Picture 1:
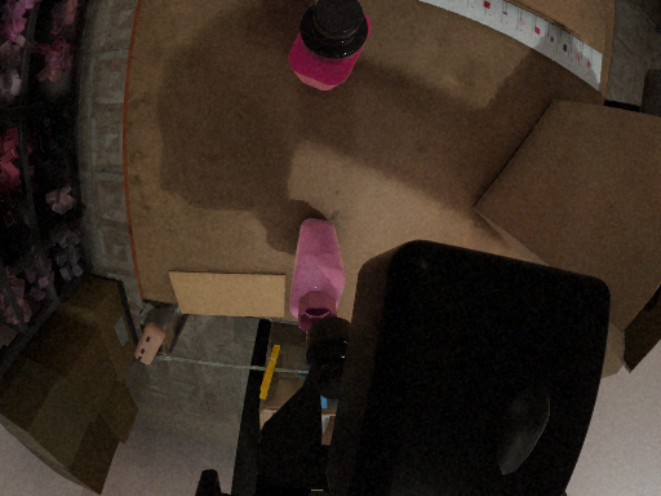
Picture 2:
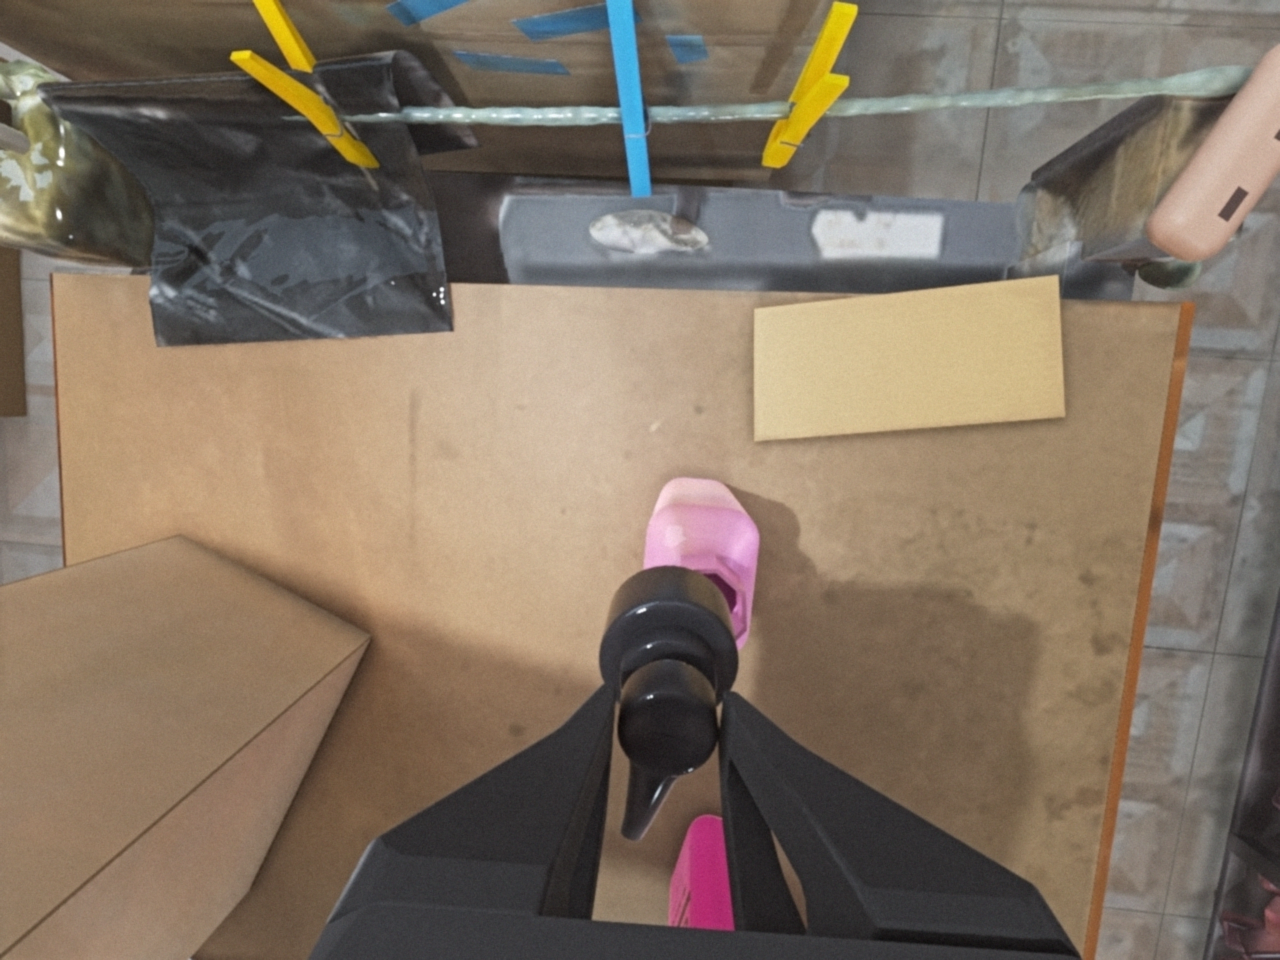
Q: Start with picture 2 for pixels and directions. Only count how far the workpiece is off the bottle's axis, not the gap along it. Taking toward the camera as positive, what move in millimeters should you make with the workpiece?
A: -2 mm
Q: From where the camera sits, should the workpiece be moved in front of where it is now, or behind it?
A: behind
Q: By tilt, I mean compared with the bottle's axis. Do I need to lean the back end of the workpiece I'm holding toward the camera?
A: Yes.
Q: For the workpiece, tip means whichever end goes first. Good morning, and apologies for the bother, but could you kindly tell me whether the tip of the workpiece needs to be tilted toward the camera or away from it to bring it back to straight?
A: Away
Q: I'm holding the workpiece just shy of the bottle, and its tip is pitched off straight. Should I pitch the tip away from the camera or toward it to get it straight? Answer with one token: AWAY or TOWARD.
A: AWAY
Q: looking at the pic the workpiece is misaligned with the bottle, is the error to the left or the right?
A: to the left
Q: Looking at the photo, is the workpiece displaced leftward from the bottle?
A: Yes
